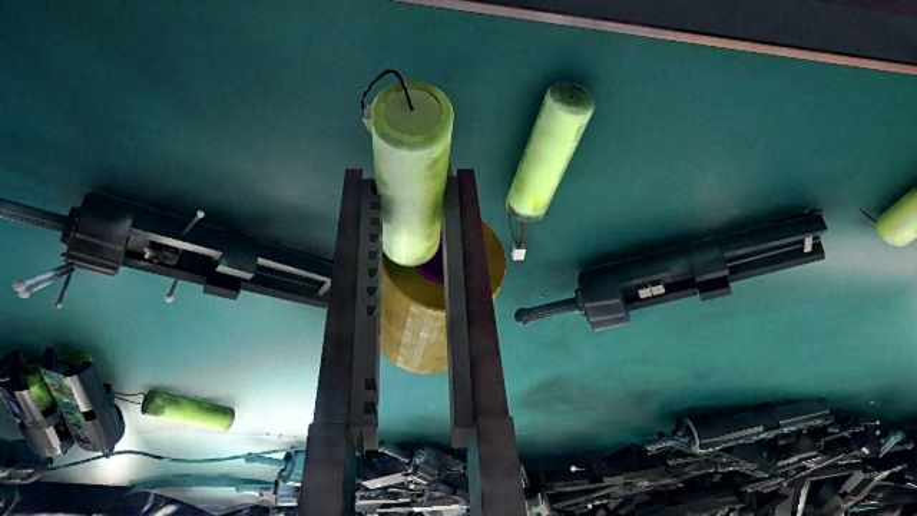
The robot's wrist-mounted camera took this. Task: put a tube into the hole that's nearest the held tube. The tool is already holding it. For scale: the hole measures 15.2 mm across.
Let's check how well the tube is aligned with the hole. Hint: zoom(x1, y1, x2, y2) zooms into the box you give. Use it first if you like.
zoom(290, 40, 560, 310)
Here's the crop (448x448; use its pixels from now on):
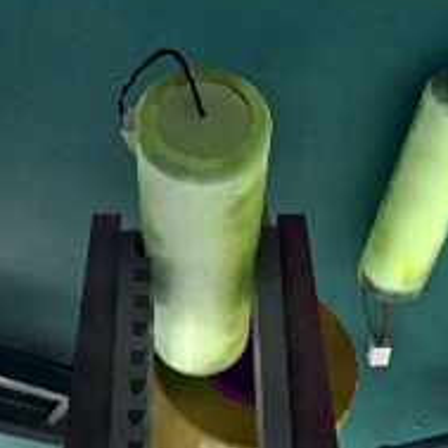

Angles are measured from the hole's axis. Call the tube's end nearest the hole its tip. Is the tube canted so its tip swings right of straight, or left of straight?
Right

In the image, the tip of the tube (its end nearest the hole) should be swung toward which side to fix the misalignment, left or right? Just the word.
left

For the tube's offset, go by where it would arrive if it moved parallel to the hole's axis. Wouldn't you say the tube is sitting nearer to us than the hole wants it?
Yes

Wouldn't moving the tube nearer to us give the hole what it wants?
No

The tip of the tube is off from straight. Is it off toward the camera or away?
away
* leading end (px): (199, 334)
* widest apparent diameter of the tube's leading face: 97 px
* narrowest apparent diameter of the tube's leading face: 86 px
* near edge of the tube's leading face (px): (188, 378)
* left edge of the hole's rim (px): (209, 344)
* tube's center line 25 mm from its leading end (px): (201, 248)
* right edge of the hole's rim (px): (304, 369)
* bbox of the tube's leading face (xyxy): [151, 292, 247, 379]
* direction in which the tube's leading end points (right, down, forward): [-0.08, 0.42, 0.91]
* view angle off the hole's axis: 35.2°
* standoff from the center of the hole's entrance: 4.4 mm
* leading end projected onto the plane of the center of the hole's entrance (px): (196, 351)
